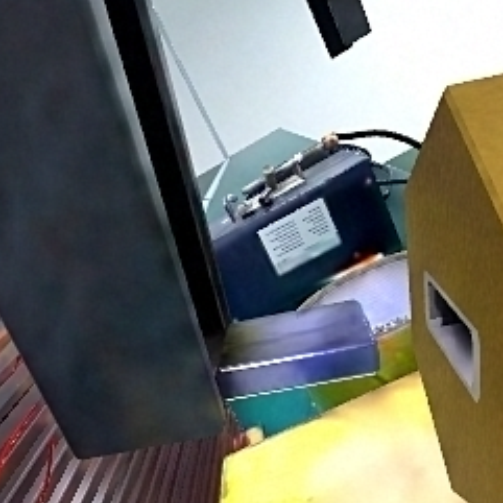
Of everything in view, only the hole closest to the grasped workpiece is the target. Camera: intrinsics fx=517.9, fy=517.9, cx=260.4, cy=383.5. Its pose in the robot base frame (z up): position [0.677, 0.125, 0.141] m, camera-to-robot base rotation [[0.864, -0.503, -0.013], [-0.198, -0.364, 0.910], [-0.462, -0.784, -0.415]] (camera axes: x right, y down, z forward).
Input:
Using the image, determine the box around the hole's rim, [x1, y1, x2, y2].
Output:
[427, 278, 472, 390]
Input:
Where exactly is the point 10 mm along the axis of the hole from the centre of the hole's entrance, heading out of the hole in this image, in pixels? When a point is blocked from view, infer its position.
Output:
(382, 339)
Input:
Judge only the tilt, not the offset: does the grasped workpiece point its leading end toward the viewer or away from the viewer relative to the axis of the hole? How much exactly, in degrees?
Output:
0°
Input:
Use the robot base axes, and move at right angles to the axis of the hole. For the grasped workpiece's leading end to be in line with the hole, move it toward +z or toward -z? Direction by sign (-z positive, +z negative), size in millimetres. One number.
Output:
1.4
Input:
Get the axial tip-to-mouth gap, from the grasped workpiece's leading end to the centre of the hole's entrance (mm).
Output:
11.7 mm
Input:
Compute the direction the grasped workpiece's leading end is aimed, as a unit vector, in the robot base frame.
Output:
[0.93, -0.25, -0.26]
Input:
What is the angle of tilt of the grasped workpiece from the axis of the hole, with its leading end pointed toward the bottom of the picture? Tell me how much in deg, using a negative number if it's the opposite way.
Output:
-1
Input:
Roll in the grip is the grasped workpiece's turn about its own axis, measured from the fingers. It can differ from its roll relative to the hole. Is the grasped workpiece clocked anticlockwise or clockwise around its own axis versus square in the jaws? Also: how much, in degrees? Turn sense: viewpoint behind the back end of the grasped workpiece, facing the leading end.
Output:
anticlockwise, 2°
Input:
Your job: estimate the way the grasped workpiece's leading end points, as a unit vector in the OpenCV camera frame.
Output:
[0.98, -0.18, -0.13]
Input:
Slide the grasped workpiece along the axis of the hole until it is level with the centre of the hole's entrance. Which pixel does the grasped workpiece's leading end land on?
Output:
(447, 319)
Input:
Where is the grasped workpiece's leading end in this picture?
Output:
(369, 332)
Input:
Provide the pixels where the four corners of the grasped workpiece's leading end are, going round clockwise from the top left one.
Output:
(358, 296), (378, 339), (383, 375), (363, 326)
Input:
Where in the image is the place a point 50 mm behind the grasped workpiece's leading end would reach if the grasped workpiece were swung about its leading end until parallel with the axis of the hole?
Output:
(66, 381)
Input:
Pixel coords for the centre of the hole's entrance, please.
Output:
(448, 328)
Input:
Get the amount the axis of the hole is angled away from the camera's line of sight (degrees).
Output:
76°
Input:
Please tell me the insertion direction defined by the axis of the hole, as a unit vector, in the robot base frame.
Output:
[0.93, -0.25, -0.29]
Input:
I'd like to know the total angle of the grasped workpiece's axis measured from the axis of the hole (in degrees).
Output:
1°
